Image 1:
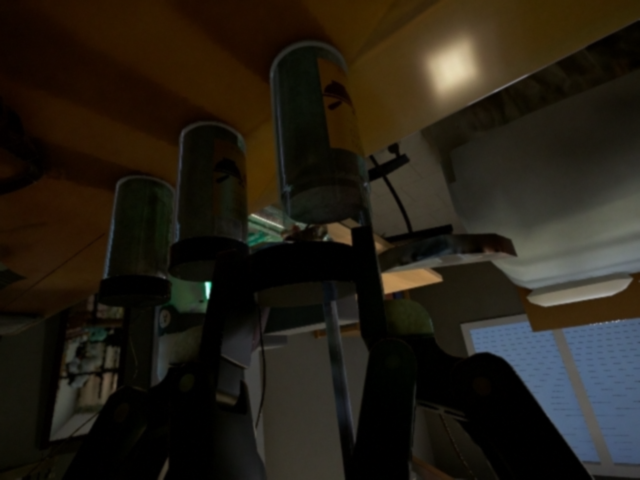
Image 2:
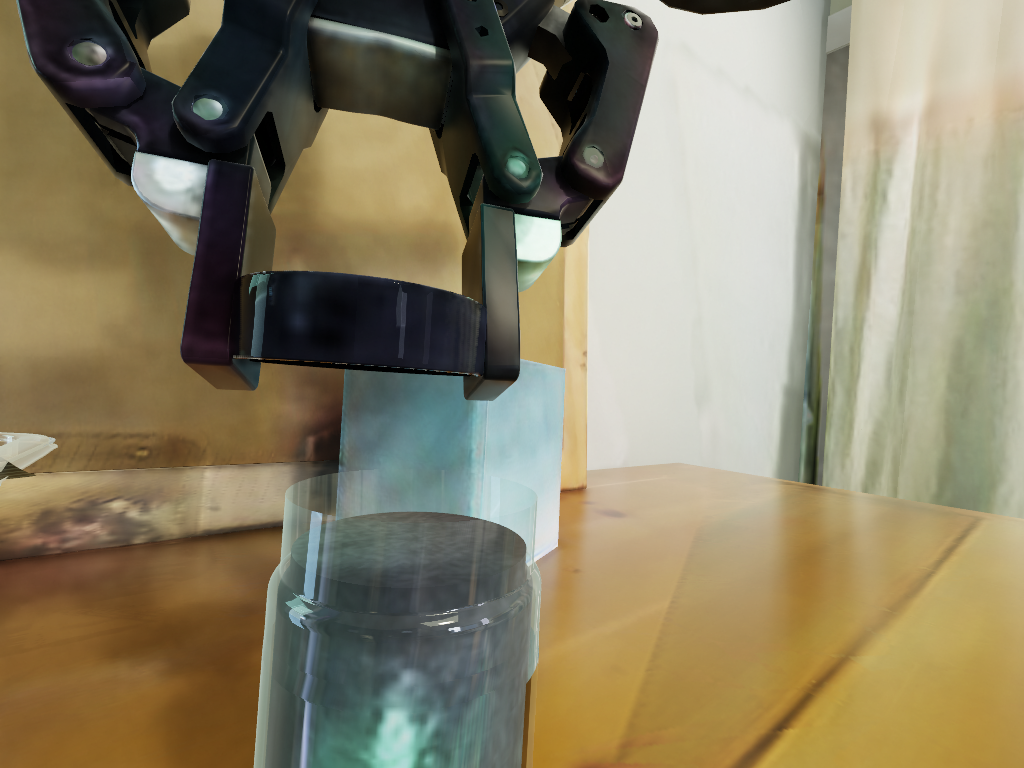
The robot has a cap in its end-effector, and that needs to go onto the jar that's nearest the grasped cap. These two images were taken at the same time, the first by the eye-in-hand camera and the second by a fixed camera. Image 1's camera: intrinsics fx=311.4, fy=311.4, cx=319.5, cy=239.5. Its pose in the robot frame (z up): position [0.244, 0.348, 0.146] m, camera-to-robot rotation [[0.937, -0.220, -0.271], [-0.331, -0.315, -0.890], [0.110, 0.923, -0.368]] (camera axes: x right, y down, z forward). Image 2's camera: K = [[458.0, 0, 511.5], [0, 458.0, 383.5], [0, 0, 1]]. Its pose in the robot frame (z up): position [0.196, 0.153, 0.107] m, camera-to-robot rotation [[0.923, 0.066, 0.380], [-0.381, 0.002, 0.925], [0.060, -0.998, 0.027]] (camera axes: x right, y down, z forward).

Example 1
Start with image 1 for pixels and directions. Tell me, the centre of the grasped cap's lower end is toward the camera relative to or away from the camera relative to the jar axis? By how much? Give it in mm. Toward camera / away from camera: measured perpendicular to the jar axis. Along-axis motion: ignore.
Toward, 12.1 mm
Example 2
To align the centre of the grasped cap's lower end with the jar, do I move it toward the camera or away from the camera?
Away
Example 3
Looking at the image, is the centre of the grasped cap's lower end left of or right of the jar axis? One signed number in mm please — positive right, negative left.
-12.5
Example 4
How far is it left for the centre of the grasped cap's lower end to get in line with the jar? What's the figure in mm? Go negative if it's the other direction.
-12.5
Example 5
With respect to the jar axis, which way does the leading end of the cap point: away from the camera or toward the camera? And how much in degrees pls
Toward, 1.0°
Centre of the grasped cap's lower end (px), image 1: (301, 261)
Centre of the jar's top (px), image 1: (326, 207)
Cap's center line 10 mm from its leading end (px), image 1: (303, 287)
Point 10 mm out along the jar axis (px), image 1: (328, 227)
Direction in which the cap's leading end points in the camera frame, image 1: [-0.11, -0.93, 0.35]
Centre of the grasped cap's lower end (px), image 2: (366, 368)
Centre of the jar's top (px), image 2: (415, 540)
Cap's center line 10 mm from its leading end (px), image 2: (369, 316)
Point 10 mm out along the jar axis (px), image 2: (419, 479)
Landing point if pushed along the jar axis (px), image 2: (355, 517)
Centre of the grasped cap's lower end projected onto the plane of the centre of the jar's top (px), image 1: (295, 197)
